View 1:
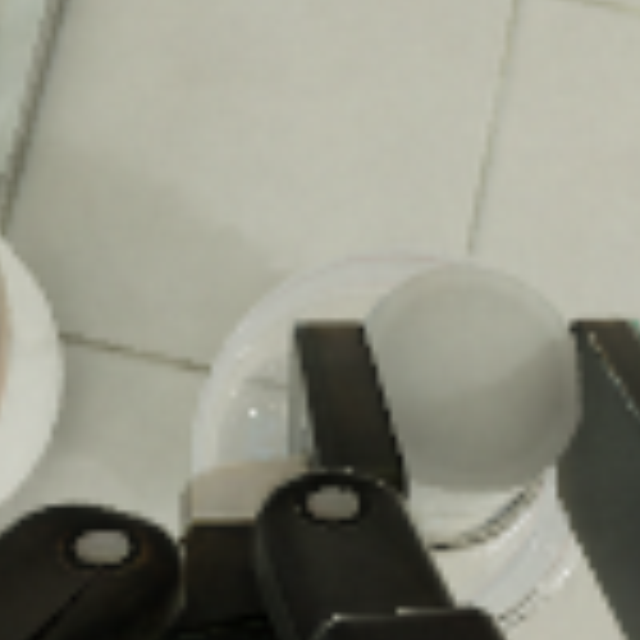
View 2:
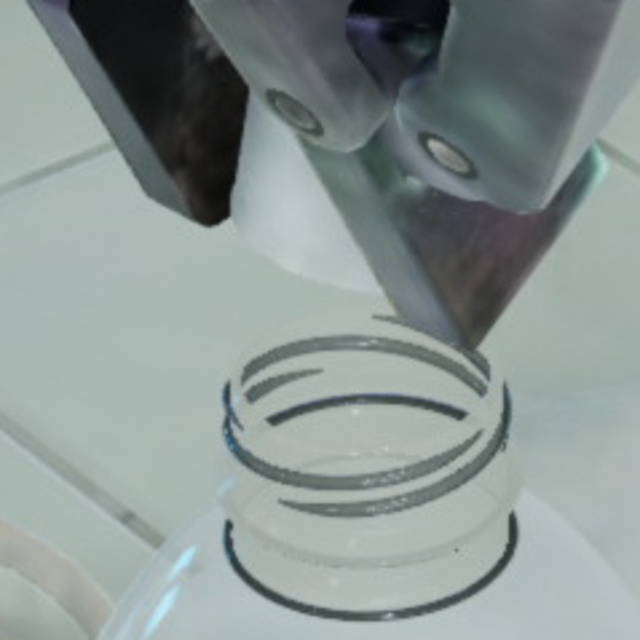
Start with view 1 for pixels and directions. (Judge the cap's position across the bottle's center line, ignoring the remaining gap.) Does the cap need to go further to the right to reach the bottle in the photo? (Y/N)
Y
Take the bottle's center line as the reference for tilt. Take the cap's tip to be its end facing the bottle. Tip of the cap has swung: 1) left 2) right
1
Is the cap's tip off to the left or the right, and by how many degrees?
The left, 4°
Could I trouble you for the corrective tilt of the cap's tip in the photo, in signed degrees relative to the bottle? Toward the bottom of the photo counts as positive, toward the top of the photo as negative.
-9°
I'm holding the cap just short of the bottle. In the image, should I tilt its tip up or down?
Up
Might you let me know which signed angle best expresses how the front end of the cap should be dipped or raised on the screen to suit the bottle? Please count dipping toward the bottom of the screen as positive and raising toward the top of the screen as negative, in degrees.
-9°
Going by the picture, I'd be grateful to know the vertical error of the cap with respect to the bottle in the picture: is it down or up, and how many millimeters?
Up, 4.1 mm
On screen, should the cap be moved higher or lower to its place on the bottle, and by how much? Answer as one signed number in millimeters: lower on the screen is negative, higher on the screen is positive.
-4.1 mm
